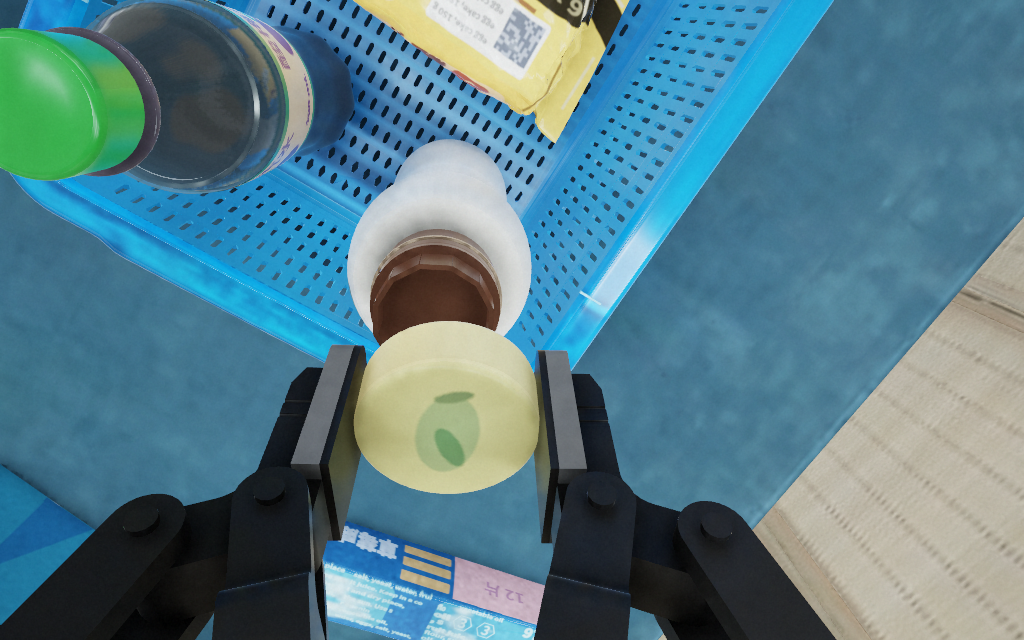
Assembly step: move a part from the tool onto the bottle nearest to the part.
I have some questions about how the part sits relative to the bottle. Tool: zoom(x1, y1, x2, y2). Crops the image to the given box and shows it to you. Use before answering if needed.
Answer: zoom(240, 180, 550, 490)
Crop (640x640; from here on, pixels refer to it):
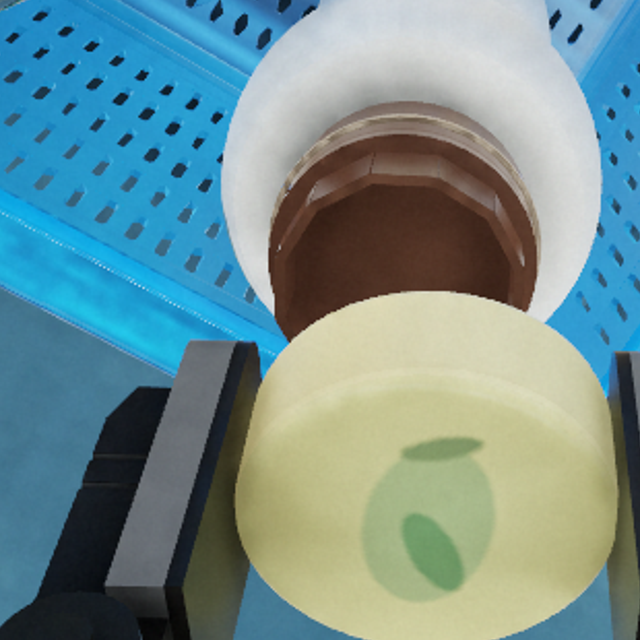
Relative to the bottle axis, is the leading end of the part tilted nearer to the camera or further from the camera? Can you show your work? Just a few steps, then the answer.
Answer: If it were straight, the part would be seen about 26° from end-on
It's seen about 42° from end-on
Its rear end leans 42 - 26 = 16° further from the camera, so its leading end points nearer to the camera
So: nearer
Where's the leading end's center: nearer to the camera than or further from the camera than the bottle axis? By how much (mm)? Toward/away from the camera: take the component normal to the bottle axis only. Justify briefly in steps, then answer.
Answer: Leading end at (434, 429), bottle at (399, 294)
Gap along the axis ≈ 33.5 mm
Pushed straight on, it lands at (439, 320)
Its miss has a component of 21.8 px further from the camera
Scale that way ≈ 6.93 px/mm
Offset = 21.8 / 6.93 = 3.1 mm
So: 3.1 mm further
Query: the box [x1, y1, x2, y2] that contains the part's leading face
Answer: [254, 285, 609, 552]
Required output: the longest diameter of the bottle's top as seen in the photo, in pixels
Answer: 254
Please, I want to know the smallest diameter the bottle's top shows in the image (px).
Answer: 234
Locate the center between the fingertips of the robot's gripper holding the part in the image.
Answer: (433, 441)
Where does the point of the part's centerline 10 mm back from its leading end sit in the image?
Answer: (430, 492)
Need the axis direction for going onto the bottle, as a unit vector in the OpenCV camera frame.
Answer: [-0.07, -0.34, 0.94]
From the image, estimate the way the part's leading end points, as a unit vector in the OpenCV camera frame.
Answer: [-0.04, -0.58, 0.81]
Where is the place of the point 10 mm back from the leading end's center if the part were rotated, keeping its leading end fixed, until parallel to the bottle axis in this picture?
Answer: (432, 471)
